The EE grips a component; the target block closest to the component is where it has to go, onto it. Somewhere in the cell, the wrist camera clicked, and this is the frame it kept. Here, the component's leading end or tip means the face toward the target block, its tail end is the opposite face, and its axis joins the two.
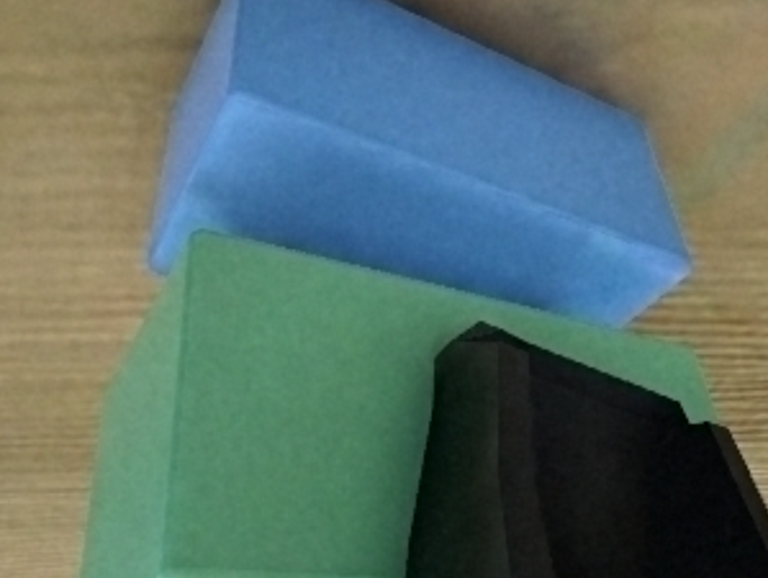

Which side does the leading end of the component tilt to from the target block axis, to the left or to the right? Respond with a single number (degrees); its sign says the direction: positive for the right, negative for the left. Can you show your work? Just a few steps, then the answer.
Leading end at (414, 366)
10 mm back along its center line: (424, 451)
If it were straight, that would be at (421, 449)
The difference has a component of 2.8 px to the right
At about 9.85 px/mm, that's 2.8 / 9.85 = 0.3 mm
Its tail end leans asin(0.3 / 10) = 2° that way, so its leading end points to the left
Answer: -2
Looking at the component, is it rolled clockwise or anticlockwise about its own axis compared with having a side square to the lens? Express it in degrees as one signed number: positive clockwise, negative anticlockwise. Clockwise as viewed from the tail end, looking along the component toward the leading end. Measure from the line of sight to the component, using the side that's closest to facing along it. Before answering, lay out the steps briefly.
Across its leading end, its midline runs from (142, 316) to (616, 404)
Square to the camera, that would run from (145, 399) to (671, 335)
So it's rolled about 32° clockwise
Answer: 32
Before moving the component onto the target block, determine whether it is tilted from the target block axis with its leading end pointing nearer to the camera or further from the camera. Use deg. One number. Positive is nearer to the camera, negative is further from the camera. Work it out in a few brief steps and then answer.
Leading end at (414, 366)
10 mm back along its center line: (424, 451)
If it were straight, that would be at (421, 449)
The difference has a component of 2.1 px further from the camera
At about 4.65 px/mm, that's 2.1 / 4.65 = 0.5 mm
Its tail end leans asin(0.5 / 10) = 3° that way, so its leading end points nearer to the camera
Answer: 3
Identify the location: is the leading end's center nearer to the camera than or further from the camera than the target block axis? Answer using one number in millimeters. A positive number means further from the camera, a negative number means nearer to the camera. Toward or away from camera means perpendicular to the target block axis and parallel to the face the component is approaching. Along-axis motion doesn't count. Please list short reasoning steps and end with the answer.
Leading end at (414, 366), target block at (433, 272)
Gap along the axis ≈ 12.8 mm
Pushed straight on, it lands at (407, 276)
Its miss has a component of 1.5 px further from the camera
Scale that way ≈ 5.31 px/mm
Offset = 1.5 / 5.31 = 0.3 mm
Answer: 0.3
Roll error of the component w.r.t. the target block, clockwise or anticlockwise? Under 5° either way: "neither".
neither
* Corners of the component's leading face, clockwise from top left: (190, 219), (696, 343), (548, 454), (103, 391)
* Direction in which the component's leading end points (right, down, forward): [-0.14, -0.78, 0.60]
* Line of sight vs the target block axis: 51°
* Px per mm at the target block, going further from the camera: 5.3
